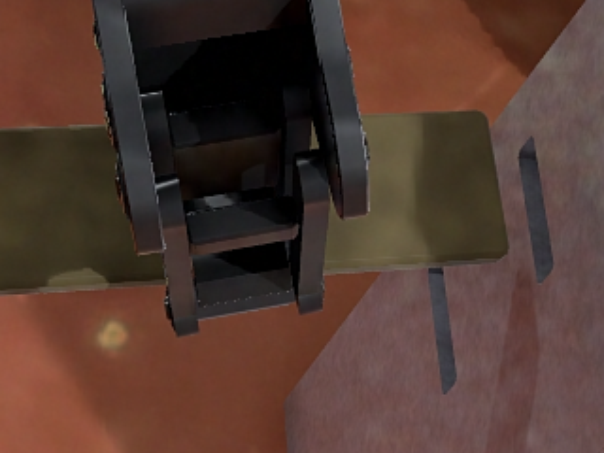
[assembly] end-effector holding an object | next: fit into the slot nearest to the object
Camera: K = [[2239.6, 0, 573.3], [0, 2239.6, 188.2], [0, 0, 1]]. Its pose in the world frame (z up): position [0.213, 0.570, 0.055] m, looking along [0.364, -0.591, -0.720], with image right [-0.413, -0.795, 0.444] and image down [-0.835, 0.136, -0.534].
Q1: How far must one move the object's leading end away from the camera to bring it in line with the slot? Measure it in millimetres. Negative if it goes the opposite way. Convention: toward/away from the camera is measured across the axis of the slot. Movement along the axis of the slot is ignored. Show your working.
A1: Leading end at (495, 185), slot at (535, 209)
Gap along the axis ≈ 8.6 mm
Pushed straight in, it lands at (547, 193)
Its miss has a component of 9.9 px closer to the camera
Scale that way ≈ 2.91 px/mm
Offset = 9.9 / 2.91 = 3.4 mm
Answer: +3.4
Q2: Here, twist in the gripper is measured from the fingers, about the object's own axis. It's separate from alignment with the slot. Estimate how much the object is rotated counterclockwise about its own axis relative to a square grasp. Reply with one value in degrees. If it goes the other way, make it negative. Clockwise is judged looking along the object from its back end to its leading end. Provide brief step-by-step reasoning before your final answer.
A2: Across its leading end, its midline runs from (483, 113) to (507, 259)
Square in the fingers, that would run from (478, 122) to (513, 251)
So it's rolled about 15° clockwise
Answer: -15
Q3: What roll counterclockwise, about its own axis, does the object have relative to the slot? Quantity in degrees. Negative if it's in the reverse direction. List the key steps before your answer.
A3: Across its leading end, its midline runs from (483, 113) to (507, 259)
Matched to the slot, that would run from (478, 121) to (513, 252)
So it's rolled about 14° clockwise
Answer: -14
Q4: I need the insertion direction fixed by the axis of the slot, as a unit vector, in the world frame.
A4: [-0.32, -0.95, 0.00]
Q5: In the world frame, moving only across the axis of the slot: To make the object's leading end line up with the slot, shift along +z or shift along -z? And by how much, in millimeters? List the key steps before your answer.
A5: Move down in the image ≈ 2.6 mm, along [-0.77, 0.26, -0.59]
Move farther from the camera ≈ 3.4 mm, along [0.56, -0.19, -0.81]
z: 2.6 × -0.59 + 3.4 × -0.81 = -4.3 mm
Answer: -z, 4.3 mm
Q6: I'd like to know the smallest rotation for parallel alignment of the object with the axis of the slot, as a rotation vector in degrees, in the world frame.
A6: [9, -3, -6]
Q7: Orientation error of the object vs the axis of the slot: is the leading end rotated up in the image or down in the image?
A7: up
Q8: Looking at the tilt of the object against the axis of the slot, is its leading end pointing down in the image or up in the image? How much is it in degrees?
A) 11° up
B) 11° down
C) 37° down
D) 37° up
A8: A
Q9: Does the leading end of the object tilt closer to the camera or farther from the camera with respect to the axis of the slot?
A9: closer
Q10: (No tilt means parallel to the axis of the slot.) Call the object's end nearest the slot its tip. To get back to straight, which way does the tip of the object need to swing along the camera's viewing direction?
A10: Away from the camera
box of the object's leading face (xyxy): [479, 110, 511, 261]
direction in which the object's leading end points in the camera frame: [0.93, -0.05, 0.37]
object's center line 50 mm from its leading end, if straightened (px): (166, 136)
